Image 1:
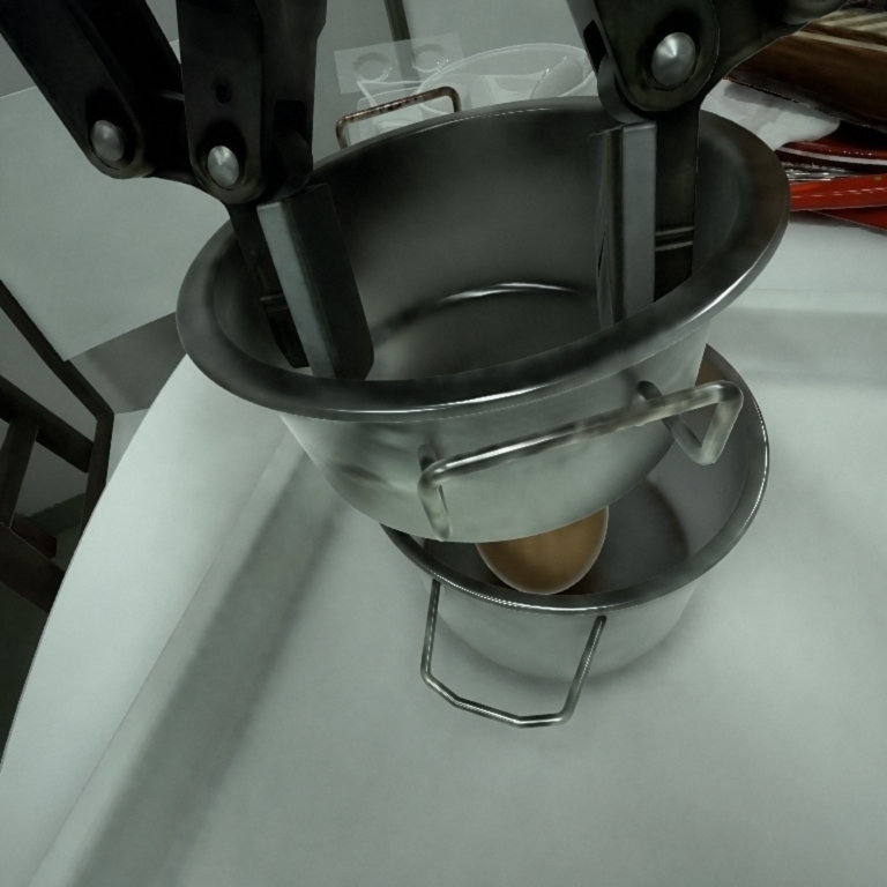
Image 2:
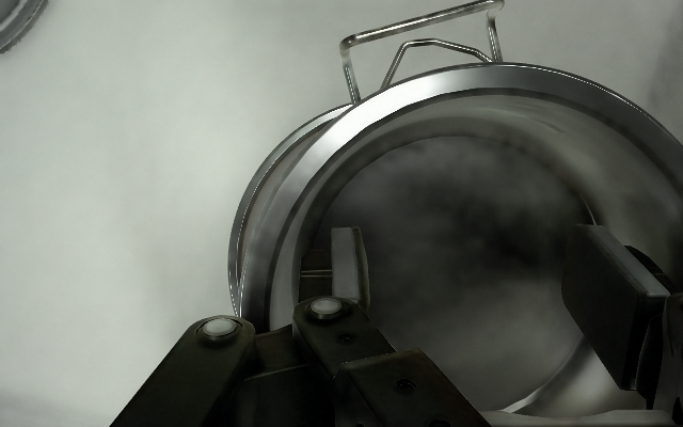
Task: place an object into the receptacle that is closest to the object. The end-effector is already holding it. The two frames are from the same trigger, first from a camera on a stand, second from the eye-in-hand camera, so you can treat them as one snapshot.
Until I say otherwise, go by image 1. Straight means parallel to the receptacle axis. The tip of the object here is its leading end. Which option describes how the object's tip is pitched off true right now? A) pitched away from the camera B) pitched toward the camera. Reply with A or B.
B
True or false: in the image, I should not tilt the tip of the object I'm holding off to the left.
False
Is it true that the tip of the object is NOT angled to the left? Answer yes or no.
yes
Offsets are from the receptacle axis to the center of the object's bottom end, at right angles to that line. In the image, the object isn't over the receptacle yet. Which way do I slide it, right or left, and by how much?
Right, 14 mm
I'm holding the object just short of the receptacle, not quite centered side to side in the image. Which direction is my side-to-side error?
Leftward.
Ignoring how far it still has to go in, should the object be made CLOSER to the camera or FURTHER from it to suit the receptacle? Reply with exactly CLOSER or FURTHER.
CLOSER
